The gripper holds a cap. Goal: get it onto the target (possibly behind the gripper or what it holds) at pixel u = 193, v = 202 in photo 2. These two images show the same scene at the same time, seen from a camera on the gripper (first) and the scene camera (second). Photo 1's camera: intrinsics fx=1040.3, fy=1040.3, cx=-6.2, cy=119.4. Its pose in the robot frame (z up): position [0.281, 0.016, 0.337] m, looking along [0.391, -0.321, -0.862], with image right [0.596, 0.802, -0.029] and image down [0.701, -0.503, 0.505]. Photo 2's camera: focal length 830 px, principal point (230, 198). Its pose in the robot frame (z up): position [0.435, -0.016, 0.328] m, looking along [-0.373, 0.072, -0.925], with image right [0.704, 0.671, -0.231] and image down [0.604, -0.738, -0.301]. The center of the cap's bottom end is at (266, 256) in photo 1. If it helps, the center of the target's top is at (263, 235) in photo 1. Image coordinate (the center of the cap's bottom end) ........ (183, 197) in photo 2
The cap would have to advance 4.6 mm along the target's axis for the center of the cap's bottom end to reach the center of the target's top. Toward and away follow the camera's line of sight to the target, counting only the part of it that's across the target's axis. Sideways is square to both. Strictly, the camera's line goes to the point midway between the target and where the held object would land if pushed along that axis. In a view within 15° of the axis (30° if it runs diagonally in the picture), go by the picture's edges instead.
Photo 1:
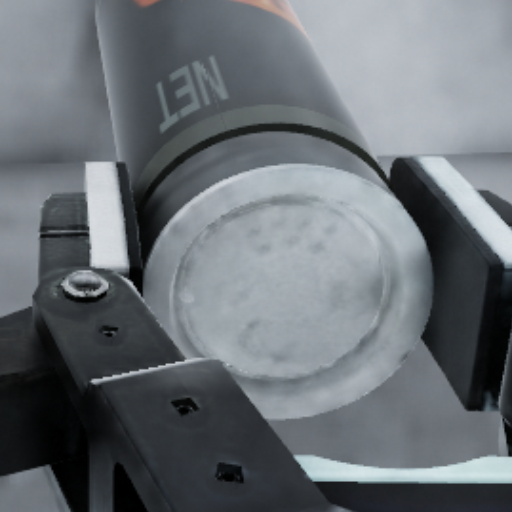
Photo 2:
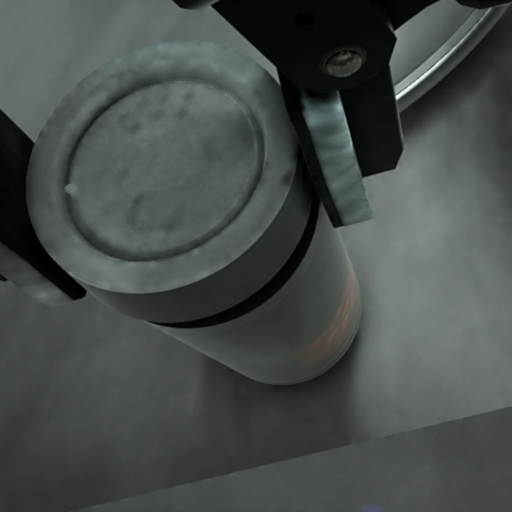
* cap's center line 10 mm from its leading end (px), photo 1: (280, 289)
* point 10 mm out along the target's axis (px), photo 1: (276, 276)
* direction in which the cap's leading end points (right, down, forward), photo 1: [0.04, -0.36, 0.93]
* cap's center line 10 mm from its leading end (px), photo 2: (161, 166)
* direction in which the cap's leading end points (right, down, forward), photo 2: [0.26, 0.45, 0.86]
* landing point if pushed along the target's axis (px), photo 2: (191, 205)
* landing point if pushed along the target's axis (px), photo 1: (260, 237)
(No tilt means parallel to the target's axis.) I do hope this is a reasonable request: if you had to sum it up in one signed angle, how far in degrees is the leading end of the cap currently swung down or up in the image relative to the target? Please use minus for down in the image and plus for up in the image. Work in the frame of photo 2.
-9°
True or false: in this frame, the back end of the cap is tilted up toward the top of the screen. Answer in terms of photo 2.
True
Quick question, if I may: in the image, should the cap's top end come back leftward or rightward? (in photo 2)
It should come back 2° rightward.
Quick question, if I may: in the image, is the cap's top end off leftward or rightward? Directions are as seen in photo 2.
It is off 2° leftward.
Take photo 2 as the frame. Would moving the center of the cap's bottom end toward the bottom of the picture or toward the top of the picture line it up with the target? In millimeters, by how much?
1 mm up
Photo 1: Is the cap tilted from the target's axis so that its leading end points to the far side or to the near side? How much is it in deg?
9° to the far side
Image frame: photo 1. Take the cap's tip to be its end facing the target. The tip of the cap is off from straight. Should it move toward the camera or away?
toward
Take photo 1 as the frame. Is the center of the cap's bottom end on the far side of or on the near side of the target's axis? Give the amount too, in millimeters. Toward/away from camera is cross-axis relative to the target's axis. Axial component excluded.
0 mm
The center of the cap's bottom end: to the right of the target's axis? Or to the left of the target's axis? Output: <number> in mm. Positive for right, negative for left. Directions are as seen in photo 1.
-1
